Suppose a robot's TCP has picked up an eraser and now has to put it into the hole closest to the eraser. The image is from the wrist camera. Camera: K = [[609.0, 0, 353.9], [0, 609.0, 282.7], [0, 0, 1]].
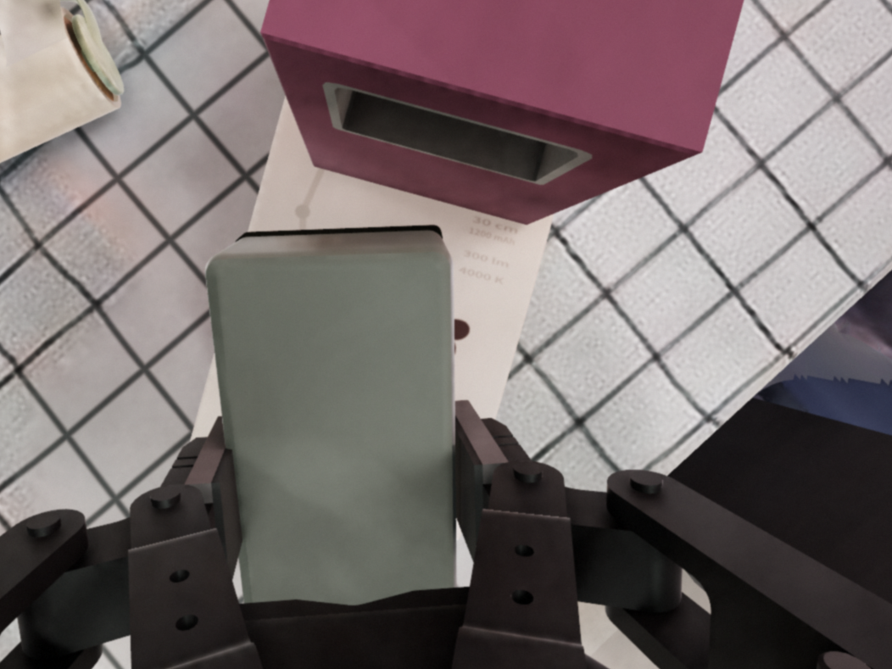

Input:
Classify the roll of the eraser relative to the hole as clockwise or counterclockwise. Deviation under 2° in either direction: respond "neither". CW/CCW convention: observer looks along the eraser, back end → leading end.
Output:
neither
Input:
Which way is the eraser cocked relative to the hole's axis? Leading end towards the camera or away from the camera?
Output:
towards
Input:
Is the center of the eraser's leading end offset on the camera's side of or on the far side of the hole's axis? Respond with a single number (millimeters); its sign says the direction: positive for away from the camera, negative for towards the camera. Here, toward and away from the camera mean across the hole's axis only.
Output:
-3.4
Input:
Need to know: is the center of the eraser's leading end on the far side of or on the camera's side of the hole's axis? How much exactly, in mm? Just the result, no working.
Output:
camera's side, 3.4 mm
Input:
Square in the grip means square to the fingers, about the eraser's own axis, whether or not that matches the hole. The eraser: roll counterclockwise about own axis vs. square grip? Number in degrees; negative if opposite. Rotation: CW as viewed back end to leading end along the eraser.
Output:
7
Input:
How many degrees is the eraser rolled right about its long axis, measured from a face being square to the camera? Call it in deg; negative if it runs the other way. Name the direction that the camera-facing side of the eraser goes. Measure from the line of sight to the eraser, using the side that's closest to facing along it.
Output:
-7
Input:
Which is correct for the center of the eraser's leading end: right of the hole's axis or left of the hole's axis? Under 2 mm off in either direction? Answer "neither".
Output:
left
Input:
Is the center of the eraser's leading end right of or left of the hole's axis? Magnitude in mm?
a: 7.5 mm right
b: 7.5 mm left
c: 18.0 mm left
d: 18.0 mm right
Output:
c
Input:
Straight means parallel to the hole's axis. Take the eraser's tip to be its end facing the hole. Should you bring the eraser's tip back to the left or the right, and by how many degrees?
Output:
The right, 18°
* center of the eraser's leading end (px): [332, 237]
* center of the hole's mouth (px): [446, 139]
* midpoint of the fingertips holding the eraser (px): [346, 452]
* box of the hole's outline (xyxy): [333, 85, 582, 182]
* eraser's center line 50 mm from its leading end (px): [345, 448]
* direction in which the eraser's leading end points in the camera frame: [-0.05, -0.97, -0.26]
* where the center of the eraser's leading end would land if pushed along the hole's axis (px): [367, 112]
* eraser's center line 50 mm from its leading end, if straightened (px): [269, 465]
